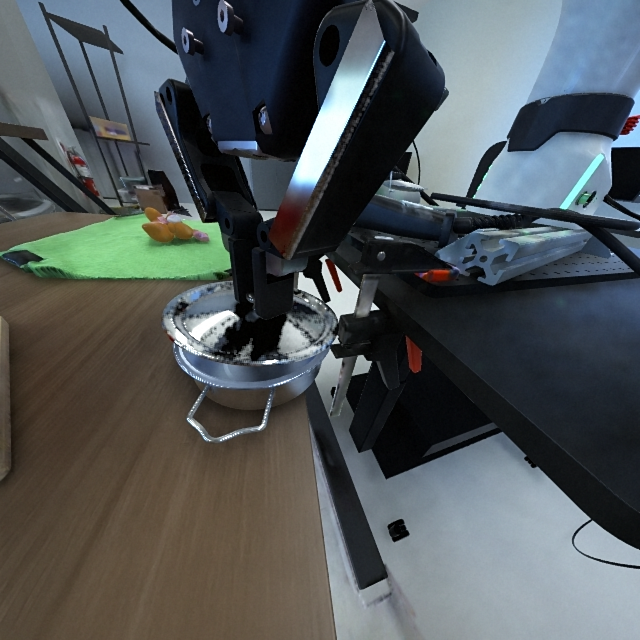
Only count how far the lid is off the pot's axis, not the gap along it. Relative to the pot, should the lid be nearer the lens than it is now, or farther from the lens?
Farther
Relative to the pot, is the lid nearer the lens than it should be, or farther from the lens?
Nearer
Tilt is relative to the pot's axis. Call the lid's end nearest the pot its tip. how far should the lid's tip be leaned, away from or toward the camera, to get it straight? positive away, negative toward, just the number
+5°
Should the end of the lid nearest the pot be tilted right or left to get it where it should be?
right
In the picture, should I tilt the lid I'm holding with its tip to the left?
No
